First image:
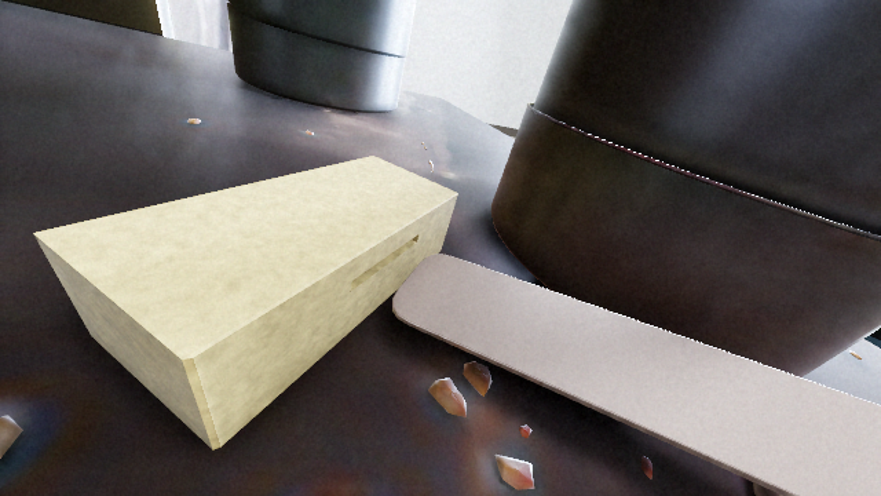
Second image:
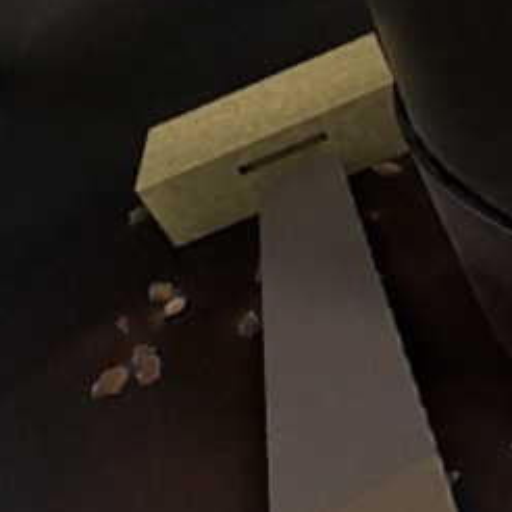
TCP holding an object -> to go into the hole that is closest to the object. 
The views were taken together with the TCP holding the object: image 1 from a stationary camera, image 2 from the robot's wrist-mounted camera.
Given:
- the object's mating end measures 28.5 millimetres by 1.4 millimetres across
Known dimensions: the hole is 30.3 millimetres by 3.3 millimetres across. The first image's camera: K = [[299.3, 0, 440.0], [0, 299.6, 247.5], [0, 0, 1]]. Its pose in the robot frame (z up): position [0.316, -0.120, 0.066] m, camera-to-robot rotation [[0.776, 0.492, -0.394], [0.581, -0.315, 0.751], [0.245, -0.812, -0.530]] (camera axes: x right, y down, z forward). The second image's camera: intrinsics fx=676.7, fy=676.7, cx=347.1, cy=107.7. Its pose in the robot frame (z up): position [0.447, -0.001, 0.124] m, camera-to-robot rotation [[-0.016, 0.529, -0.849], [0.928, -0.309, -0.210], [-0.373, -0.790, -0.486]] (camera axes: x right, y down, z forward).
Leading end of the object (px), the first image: (408, 276)
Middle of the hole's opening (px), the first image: (389, 258)
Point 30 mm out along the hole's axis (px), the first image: (490, 313)
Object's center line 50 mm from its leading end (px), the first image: (597, 350)
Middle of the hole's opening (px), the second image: (282, 153)
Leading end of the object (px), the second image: (297, 171)
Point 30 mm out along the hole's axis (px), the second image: (288, 211)
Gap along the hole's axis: 0.56 cm
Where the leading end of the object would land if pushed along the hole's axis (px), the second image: (296, 161)
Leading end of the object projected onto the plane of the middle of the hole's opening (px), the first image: (392, 267)

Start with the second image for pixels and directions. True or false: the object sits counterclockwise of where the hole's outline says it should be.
True.

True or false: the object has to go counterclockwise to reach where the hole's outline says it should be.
False.

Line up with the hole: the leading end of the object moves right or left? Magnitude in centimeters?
Left, 0.39 cm

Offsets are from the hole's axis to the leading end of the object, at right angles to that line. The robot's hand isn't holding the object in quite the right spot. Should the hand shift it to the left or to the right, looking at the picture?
It should shift it to the left.

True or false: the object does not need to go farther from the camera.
True

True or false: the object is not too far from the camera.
False

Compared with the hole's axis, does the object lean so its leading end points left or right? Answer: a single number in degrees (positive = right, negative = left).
-1

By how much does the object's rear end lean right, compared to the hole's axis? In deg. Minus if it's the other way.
1

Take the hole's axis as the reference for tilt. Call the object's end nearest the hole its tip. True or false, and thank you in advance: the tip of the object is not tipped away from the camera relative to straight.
False
